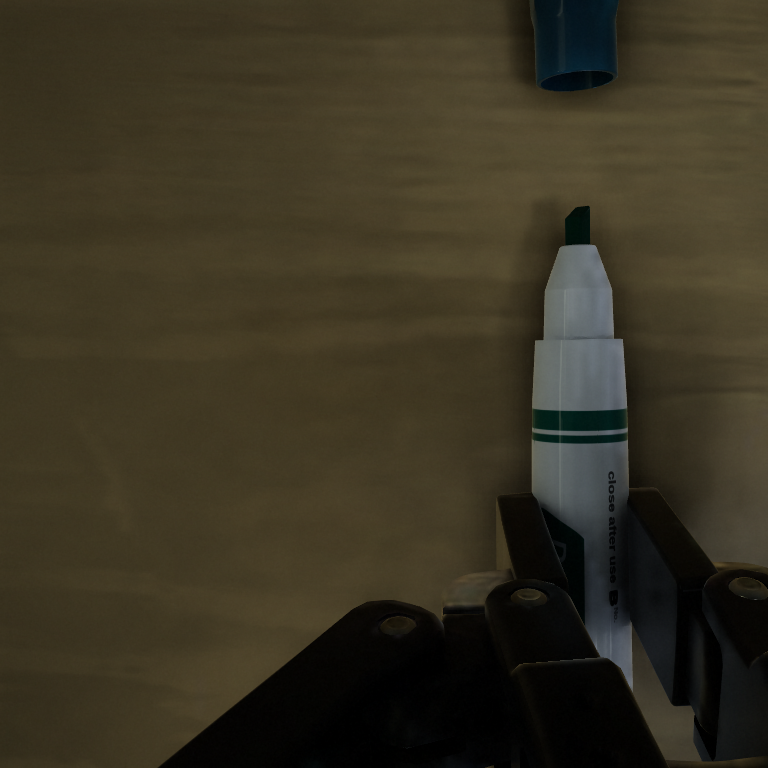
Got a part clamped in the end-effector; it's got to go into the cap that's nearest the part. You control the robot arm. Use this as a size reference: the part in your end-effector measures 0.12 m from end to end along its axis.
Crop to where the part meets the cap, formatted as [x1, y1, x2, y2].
[408, 0, 768, 360]
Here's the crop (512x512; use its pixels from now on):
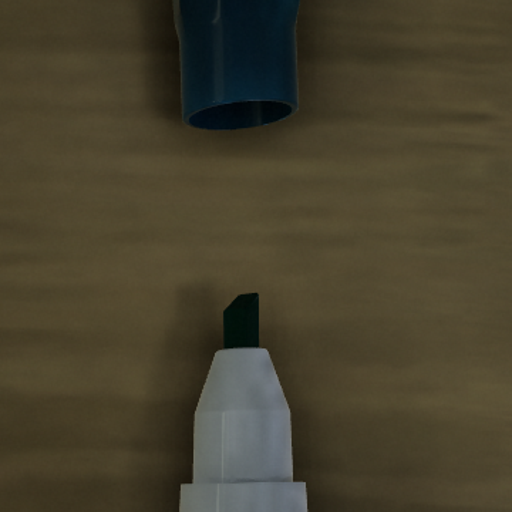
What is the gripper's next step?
It's lined up and straight, so guide it straight in.
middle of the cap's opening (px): [239, 115]
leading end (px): [243, 292]
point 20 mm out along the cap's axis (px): [245, 272]
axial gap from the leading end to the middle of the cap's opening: 0.023 m
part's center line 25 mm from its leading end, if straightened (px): [251, 486]
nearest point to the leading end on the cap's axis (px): [246, 293]
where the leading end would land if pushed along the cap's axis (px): [237, 112]
